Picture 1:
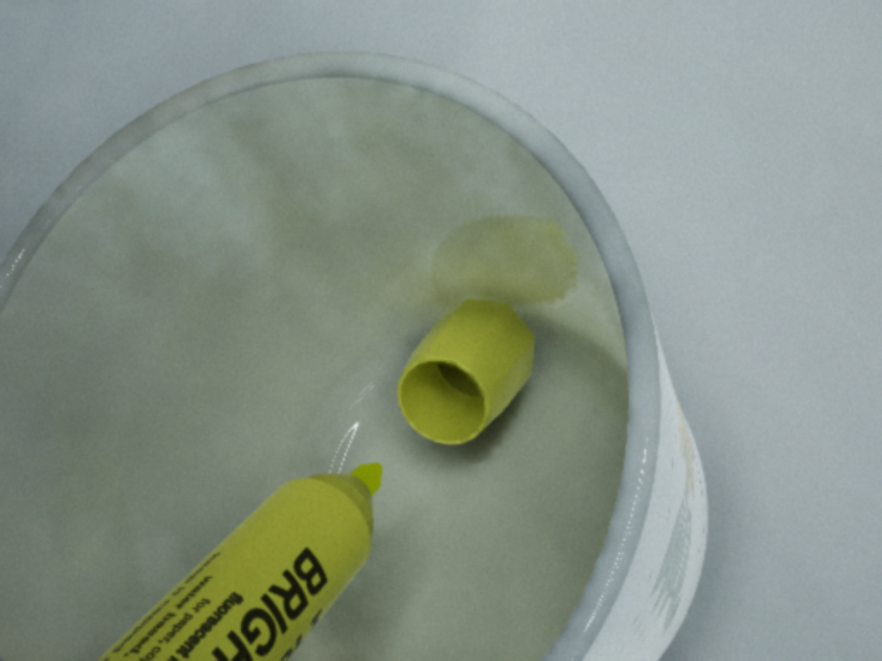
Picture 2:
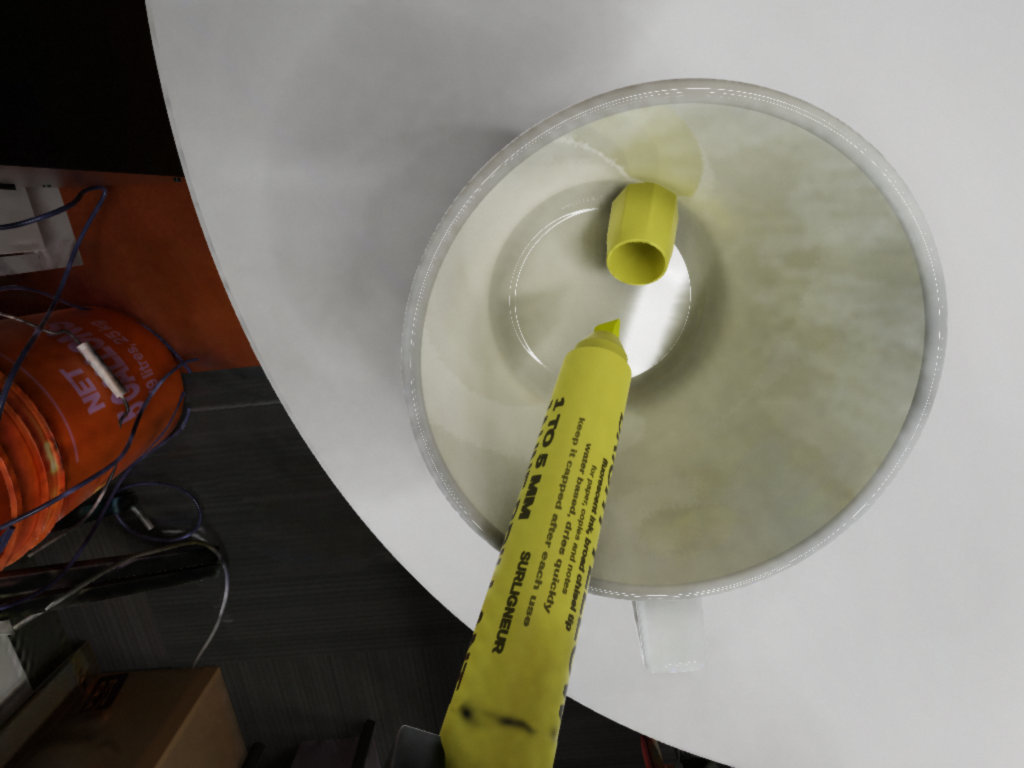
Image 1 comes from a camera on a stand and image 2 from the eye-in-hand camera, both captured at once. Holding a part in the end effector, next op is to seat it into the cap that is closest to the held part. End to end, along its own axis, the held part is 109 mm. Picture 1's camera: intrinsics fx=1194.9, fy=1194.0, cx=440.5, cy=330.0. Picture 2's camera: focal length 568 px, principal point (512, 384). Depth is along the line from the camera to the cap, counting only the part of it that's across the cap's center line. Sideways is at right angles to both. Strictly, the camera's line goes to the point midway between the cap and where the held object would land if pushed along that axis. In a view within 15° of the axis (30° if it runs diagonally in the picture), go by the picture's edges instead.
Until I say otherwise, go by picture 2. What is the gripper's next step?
Tilt the part's back end 3.4° right, pivoting on its leading end. Move the part 4 mm right. Then slide it straight in.
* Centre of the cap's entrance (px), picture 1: (442, 401)
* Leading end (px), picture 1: (373, 470)
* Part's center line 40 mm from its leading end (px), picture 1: (226, 630)
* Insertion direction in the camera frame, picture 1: [0.34, -0.39, 0.85]
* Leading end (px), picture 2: (612, 320)
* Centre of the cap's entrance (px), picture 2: (636, 263)
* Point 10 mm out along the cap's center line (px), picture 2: (632, 290)
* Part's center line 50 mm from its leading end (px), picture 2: (564, 502)
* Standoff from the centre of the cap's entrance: 21 mm
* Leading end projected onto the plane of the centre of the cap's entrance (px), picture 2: (622, 261)
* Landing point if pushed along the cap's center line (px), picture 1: (423, 407)
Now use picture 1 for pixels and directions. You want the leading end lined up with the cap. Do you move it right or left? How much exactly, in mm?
Right, 2 mm
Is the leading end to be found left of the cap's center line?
Yes
